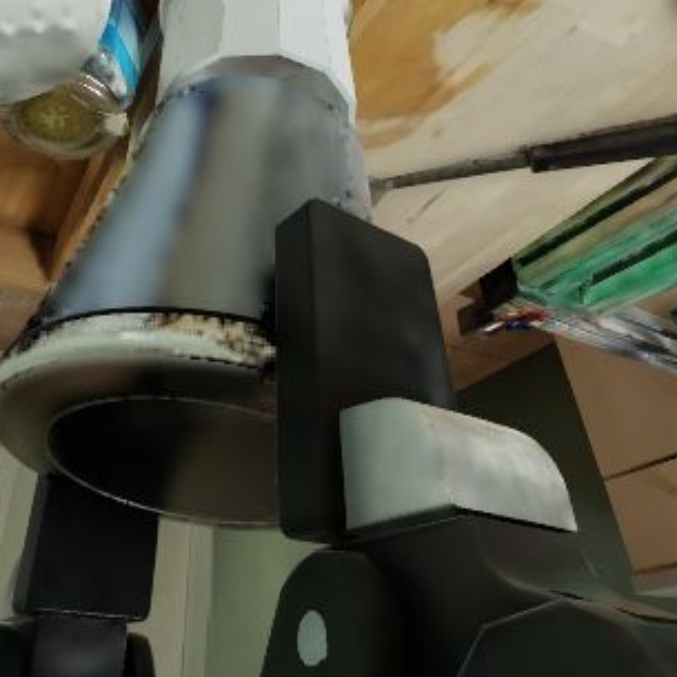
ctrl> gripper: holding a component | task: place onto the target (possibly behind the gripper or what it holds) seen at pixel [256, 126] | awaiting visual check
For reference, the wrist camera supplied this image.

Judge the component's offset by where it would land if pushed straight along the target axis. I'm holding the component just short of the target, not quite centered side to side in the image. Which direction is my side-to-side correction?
Rightward.

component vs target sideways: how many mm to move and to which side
1.1 mm, right

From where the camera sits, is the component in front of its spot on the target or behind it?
behind

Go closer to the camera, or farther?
Closer.

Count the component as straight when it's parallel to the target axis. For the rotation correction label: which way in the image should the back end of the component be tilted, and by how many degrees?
Right, 7°

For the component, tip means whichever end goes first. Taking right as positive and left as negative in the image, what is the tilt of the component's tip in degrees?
7°

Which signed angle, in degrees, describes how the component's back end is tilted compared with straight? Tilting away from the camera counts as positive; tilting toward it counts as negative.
-4°
